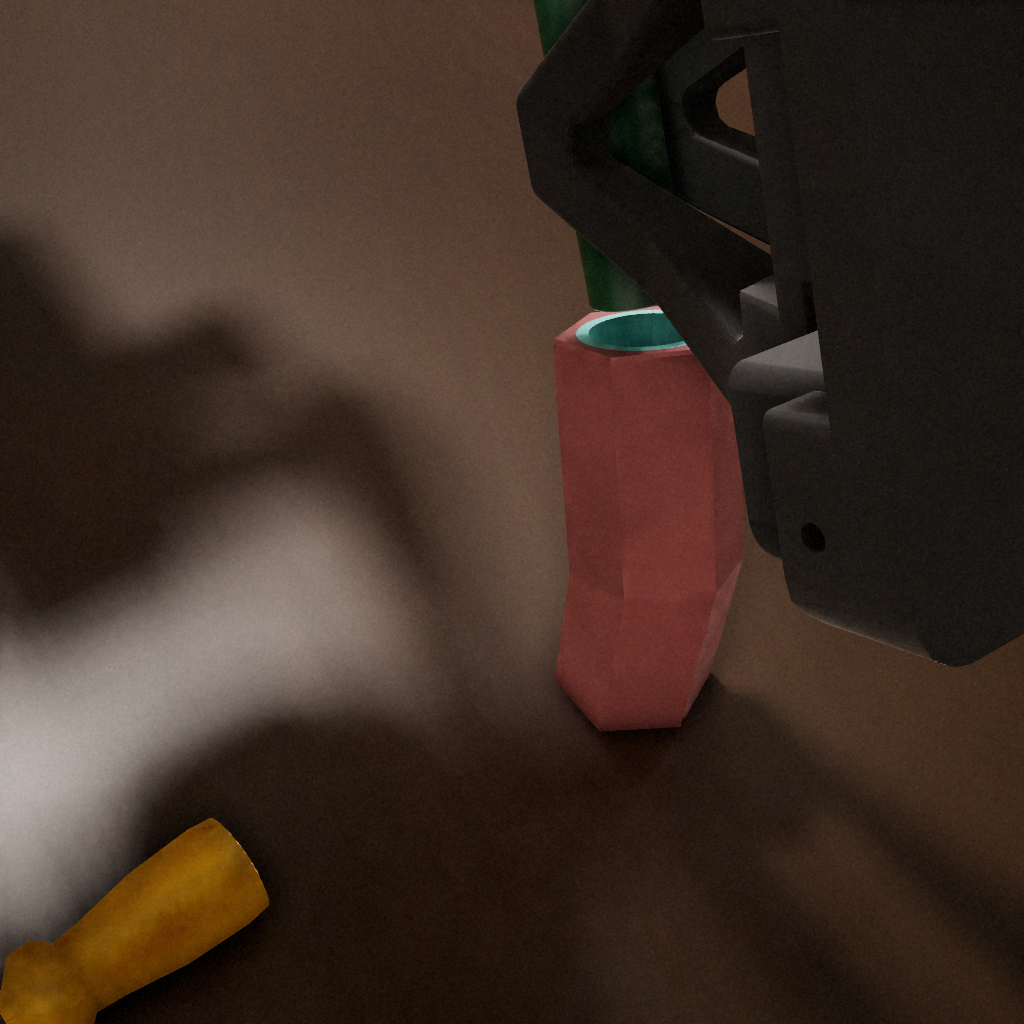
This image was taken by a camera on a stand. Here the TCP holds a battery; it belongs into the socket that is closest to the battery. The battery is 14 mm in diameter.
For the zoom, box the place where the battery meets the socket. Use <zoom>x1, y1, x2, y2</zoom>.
<zoom>440, 30, 840, 430</zoom>
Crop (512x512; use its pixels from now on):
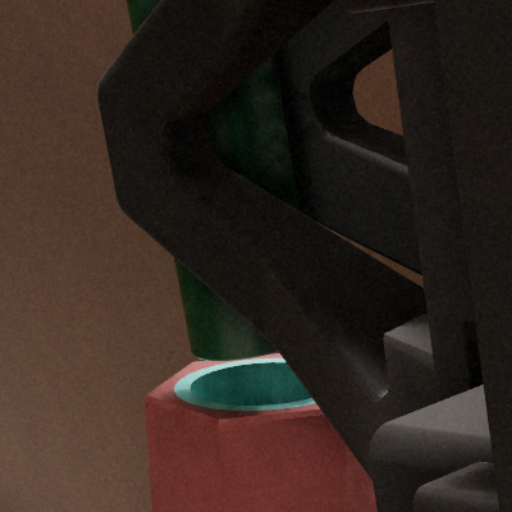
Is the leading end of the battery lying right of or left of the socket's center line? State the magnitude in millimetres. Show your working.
Leading end at (255, 345), socket at (264, 383)
Gap along the axis ≈ 5.1 mm
Pushed straight in, it lands at (257, 390)
Its miss has a component of 6.7 px left
Scale that way ≈ 9.02 px/mm
Offset = 6.7 / 9.02 = 0.7 mm
So: 0.7 mm left
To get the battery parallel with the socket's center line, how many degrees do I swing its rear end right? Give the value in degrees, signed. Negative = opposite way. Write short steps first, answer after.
Leading end at (255, 345)
20 mm back along its center line: (223, 161)
If it were straight, that would be at (246, 160)
The difference has a component of 23.0 px left
At about 9.5 px/mm, that's 23.0 / 9.5 = 2.4 mm
Its rear end leans asin(2.4 / 20) = 7° that way, so its leading end points right
So: 7
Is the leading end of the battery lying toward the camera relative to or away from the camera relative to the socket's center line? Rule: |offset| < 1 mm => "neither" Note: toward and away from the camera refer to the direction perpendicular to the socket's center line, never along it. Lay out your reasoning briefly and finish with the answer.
Leading end at (255, 345), socket at (264, 383)
Gap along the axis ≈ 5.1 mm
Pushed straight in, it lands at (257, 390)
Its miss has a component of 6.4 px toward the camera
Scale that way ≈ 2.59 px/mm
Offset = 6.4 / 2.59 = 2.5 mm
So: Toward
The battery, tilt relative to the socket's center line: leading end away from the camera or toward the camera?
Toward
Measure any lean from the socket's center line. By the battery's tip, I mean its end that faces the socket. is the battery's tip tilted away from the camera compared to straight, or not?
no
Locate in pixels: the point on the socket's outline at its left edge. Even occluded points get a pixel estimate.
(189, 387)
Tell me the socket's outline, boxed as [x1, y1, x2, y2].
[190, 362, 338, 405]
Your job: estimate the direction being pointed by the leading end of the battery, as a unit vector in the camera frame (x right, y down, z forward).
[0.20, 0.92, 0.33]
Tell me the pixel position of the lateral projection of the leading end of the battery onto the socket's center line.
(262, 338)
